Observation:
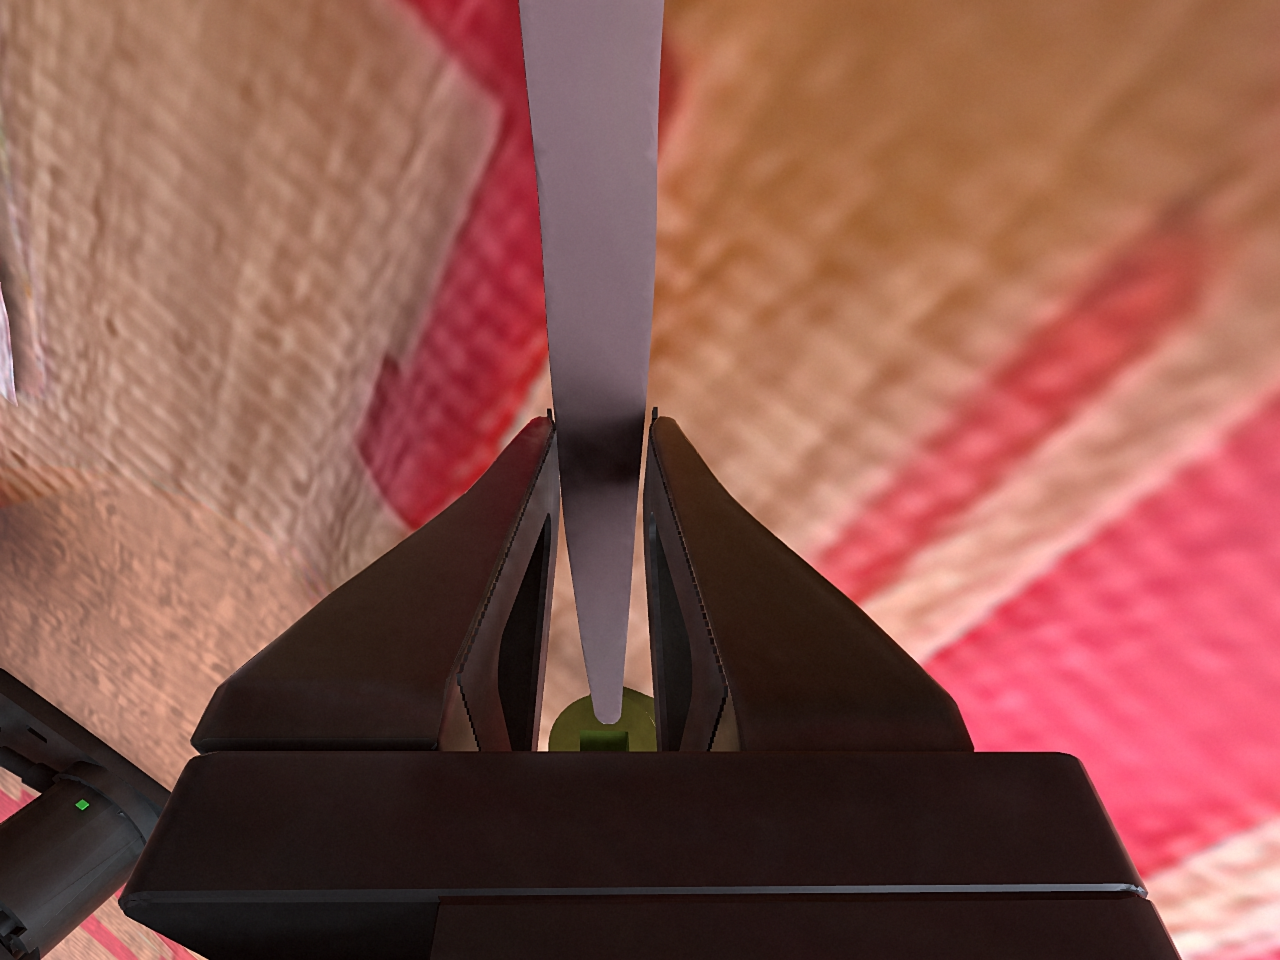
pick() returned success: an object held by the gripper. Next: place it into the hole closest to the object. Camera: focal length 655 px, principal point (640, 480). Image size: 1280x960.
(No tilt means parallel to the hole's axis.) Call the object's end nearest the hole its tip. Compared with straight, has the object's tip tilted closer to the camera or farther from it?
Closer to the camera.
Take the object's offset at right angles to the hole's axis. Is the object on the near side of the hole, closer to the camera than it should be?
No
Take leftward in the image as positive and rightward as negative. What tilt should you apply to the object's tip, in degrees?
4°
